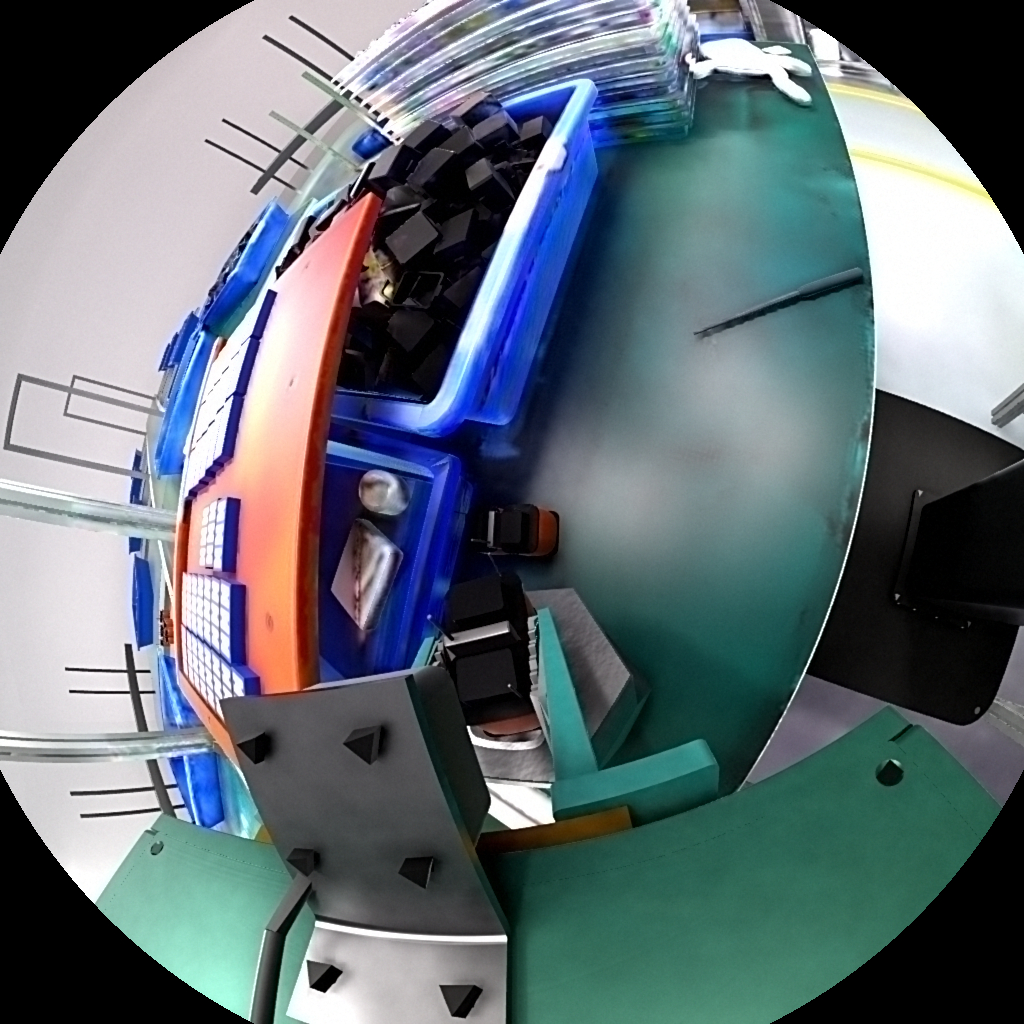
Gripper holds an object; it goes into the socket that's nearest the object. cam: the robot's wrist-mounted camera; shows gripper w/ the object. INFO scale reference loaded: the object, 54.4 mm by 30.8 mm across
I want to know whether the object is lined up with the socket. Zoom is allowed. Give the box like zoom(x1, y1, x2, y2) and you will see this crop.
zoom(370, 570, 620, 820)
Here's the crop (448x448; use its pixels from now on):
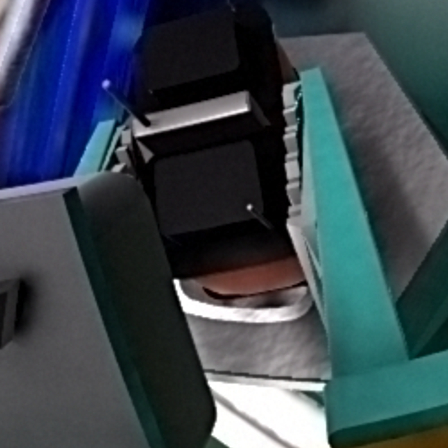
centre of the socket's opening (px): (252, 194)
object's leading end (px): (253, 178)
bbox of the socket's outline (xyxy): [179, 90, 324, 309]
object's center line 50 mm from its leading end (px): (172, 86)
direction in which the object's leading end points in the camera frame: [0.26, 0.63, 0.73]
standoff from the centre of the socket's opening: 11.5 mm
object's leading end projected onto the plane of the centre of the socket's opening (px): (269, 194)

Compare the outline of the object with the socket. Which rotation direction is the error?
Counterclockwise

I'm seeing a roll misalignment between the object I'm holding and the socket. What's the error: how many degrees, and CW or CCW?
15.1° CCW

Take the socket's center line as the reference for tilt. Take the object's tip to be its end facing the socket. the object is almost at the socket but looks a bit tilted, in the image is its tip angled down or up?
its tip is angled up.

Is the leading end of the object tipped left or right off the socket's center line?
left
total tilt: 4.4°
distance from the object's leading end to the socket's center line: 4.1 mm
